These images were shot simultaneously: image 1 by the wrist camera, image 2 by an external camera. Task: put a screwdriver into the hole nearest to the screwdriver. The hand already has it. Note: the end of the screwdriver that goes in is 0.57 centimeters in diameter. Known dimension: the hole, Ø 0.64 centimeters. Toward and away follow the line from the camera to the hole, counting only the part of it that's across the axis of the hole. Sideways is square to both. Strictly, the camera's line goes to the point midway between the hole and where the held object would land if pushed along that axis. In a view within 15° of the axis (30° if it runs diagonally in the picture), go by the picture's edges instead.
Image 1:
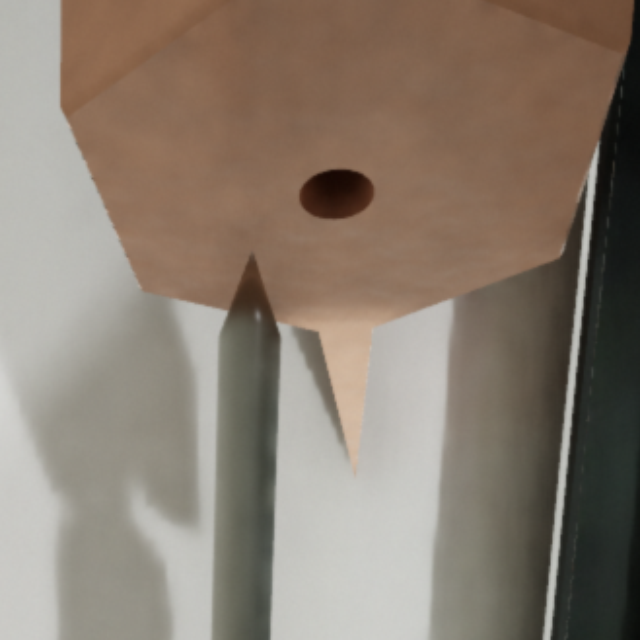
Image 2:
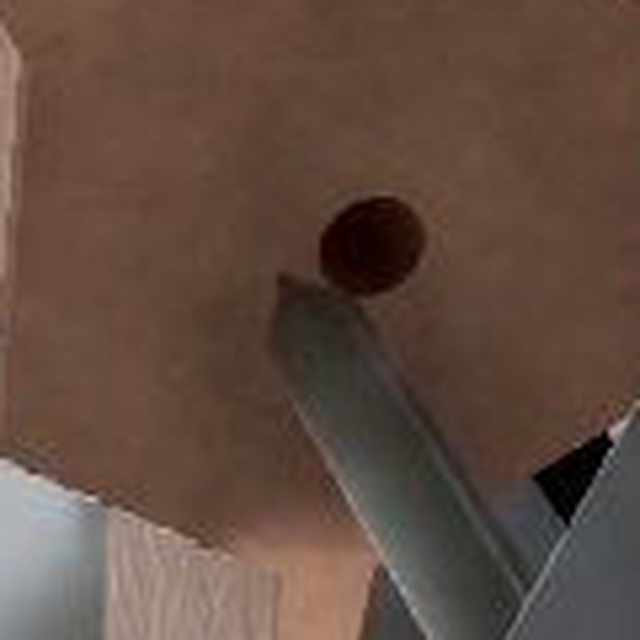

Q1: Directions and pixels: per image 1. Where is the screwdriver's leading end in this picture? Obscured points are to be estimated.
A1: (252, 249)

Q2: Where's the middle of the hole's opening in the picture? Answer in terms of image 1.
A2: (336, 195)

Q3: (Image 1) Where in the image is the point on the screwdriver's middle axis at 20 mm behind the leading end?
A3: (243, 497)

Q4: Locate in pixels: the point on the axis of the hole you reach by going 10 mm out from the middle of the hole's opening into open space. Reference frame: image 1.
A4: (330, 322)

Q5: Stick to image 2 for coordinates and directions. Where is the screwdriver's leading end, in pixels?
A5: (278, 272)

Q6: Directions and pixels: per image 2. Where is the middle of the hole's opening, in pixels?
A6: (372, 247)

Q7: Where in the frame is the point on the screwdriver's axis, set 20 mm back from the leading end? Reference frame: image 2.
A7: (400, 476)

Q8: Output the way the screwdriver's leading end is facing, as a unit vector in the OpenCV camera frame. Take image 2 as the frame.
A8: [-0.40, -0.42, 0.82]

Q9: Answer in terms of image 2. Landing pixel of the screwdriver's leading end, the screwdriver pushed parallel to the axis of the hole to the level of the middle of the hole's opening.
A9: (255, 237)

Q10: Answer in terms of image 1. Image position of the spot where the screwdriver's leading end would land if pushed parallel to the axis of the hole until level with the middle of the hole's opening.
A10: (254, 194)

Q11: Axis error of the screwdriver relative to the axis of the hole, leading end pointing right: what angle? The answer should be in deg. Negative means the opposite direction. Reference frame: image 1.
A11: 0

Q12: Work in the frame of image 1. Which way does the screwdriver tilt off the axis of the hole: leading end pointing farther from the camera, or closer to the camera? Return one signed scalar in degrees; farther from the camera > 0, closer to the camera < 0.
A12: -2

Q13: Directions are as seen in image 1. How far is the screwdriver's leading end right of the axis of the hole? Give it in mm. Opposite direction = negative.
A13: -7.1

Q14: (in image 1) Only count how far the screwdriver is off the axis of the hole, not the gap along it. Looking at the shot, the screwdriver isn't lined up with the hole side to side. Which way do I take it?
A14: Right
